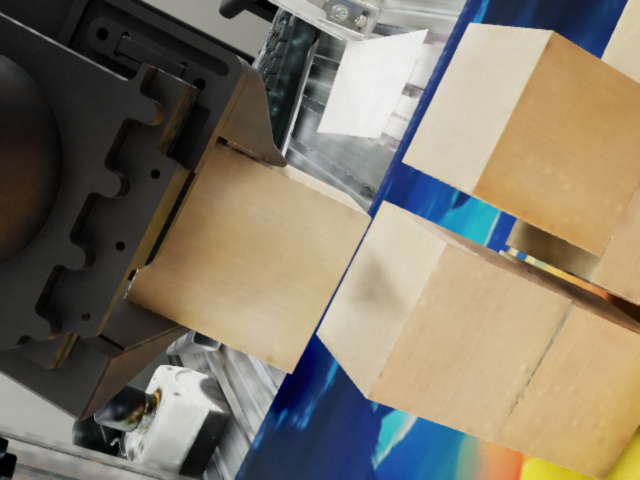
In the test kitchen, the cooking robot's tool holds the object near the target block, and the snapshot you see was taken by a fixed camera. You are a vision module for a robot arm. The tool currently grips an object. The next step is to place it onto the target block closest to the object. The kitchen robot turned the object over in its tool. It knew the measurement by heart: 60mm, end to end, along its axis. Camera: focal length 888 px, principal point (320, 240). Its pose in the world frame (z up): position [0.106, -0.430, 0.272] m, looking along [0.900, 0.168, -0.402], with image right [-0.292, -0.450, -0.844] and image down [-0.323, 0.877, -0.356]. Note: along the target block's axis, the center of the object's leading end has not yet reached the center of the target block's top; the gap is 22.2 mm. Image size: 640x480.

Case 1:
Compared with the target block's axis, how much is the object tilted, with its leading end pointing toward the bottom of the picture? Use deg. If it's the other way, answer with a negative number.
3

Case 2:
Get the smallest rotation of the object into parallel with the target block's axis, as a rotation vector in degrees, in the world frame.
[0, -14, 0]

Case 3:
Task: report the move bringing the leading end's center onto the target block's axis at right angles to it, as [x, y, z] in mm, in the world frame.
[1.4, -1.9, 0.0]

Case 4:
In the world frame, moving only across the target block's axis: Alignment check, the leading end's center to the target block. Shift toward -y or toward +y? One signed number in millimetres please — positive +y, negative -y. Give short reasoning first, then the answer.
Move toward the bottom of the picture ≈ -2.2 mm, along [-0.22, 0.98, 0.00]
Move further from the camera ≈ 1.0 mm, along [0.98, 0.22, 0.00]
y: -2.2 × 0.98 + 1.0 × 0.22 = -1.9 mm
Final answer: -1.9

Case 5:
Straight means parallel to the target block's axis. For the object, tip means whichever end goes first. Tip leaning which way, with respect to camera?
Toward the camera.

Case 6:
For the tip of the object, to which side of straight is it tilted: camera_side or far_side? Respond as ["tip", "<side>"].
["tip", "camera_side"]
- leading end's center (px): (322, 278)
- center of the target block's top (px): (374, 292)
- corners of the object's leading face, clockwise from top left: (349, 194), (372, 218), (291, 375), (281, 326)
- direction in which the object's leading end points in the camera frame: [0.89, 0.43, 0.17]
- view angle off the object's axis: 79°
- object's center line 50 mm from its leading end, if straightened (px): (196, 227)
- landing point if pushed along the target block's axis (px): (373, 298)
